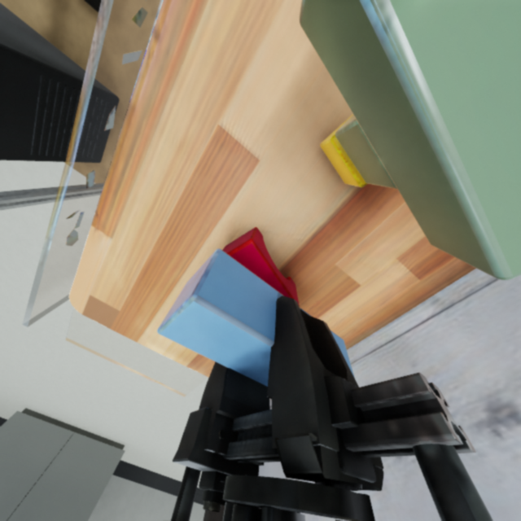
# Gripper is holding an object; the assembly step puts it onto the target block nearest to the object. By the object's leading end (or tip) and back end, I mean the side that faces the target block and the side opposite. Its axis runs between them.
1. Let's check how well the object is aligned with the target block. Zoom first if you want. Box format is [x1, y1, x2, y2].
[130, 190, 340, 400]
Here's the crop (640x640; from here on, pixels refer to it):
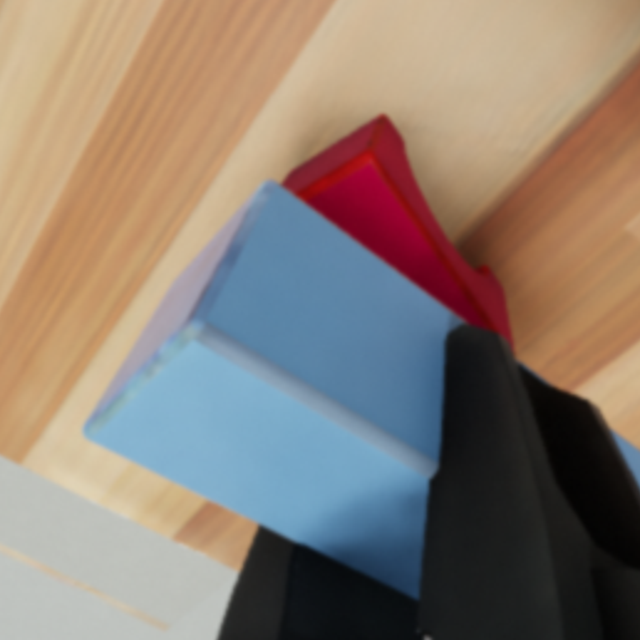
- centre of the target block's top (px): (390, 295)
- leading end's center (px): (430, 374)
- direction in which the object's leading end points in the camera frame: [0.10, -0.58, 0.81]
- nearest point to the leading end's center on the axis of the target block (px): (378, 372)
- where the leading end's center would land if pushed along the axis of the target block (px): (433, 295)
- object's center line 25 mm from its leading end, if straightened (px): (425, 500)
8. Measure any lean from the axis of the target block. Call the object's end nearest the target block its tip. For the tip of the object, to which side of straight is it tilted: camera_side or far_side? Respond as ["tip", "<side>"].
["tip", "camera_side"]
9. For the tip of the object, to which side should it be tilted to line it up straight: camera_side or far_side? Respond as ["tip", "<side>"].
["tip", "far_side"]
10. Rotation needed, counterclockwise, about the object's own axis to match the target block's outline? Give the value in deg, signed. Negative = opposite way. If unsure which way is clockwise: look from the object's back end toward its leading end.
-14
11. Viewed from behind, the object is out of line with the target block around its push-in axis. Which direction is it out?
Counterclockwise
